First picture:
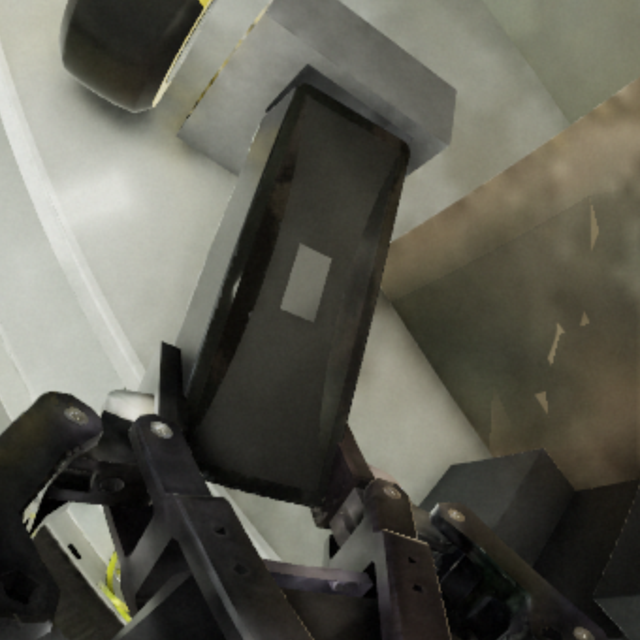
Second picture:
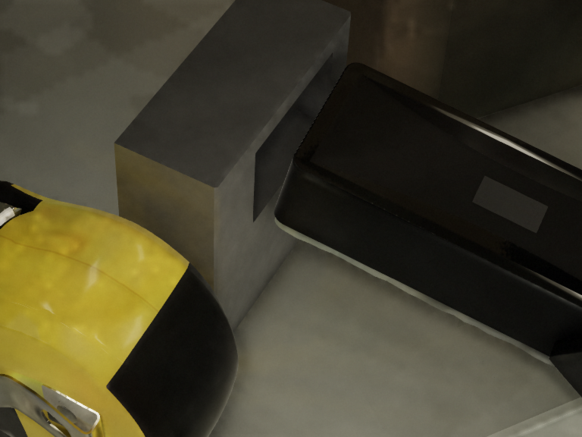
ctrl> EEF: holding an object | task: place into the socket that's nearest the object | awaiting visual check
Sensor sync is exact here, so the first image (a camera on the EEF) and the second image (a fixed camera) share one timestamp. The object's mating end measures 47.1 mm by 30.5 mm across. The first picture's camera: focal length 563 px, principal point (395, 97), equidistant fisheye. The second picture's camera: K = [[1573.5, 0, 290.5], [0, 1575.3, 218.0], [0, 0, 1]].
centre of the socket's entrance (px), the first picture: (337, 124)
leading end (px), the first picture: (335, 128)
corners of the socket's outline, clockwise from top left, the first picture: (307, 62), (414, 138), (364, 177), (264, 111)
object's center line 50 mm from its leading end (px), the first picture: (295, 256)
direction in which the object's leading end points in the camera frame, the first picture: [0.20, -0.76, 0.61]
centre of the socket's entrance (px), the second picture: (293, 137)
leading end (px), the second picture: (308, 140)
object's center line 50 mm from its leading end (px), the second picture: (460, 214)
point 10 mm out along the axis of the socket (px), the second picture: (322, 149)
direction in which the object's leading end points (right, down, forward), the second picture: [-0.89, -0.44, 0.08]
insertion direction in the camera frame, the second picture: [-0.88, -0.39, 0.28]
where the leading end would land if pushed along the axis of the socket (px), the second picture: (291, 132)
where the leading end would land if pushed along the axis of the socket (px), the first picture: (339, 118)
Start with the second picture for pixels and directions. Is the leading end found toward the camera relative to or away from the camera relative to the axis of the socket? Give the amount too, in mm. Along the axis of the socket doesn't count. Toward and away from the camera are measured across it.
toward, 3.5 mm
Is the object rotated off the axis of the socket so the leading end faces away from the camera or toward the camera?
toward
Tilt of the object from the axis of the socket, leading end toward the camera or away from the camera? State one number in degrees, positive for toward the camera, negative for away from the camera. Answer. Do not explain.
+11
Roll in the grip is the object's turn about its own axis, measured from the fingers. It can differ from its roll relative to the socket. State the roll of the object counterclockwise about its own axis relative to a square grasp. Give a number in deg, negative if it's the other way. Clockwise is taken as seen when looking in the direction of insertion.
-1
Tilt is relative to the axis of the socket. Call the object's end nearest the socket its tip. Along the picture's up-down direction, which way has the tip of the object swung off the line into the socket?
Upward
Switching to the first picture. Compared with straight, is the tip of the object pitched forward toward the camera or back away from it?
The tip is pitched forward toward the camera.
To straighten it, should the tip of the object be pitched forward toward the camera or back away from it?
The tip should be pitched back away from the camera.
